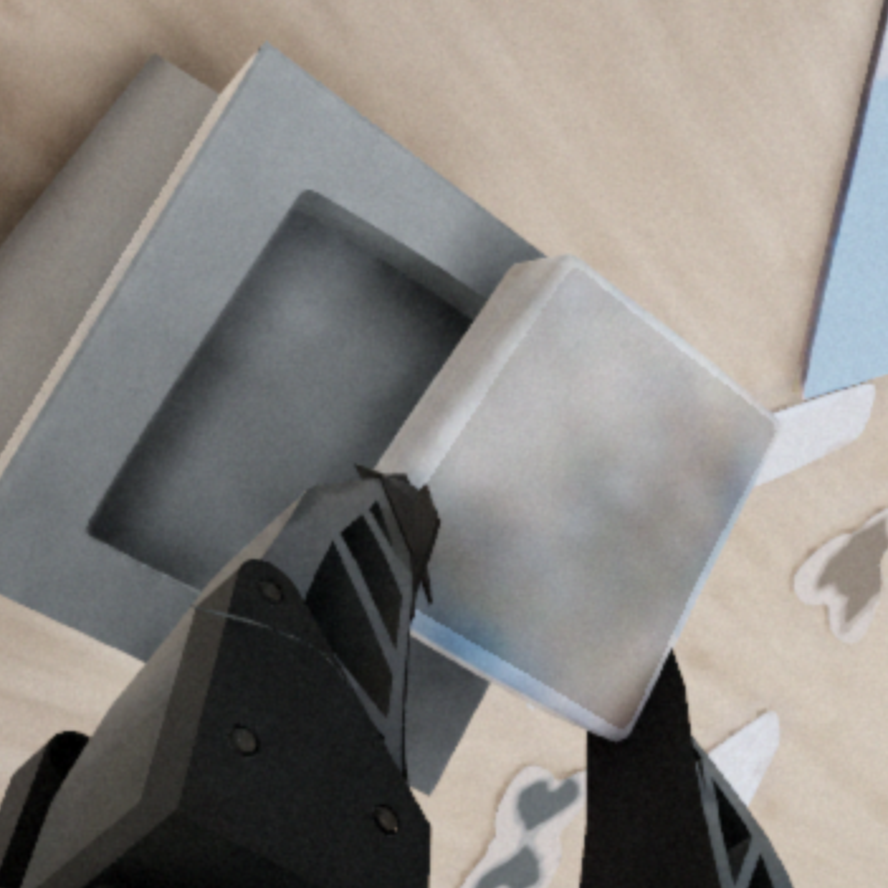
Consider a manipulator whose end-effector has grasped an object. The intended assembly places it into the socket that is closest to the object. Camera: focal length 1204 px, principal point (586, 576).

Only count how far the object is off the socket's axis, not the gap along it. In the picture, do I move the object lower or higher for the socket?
Move it higher in the picture.
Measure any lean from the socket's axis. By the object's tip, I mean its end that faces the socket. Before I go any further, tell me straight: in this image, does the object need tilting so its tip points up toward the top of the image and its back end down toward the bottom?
Yes
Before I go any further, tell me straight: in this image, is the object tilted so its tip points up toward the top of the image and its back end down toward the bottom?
No
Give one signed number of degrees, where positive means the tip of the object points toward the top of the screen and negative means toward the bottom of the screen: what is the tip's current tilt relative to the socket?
-2
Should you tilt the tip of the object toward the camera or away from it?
away
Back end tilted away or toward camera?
away
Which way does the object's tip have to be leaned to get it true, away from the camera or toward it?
Away
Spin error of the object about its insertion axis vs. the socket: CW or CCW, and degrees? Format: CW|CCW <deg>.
CW 4
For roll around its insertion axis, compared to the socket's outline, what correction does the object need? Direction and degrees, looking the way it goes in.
Counterclockwise 4°
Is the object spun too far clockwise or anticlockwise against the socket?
clockwise
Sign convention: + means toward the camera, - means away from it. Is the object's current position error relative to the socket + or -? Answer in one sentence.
The error is -.
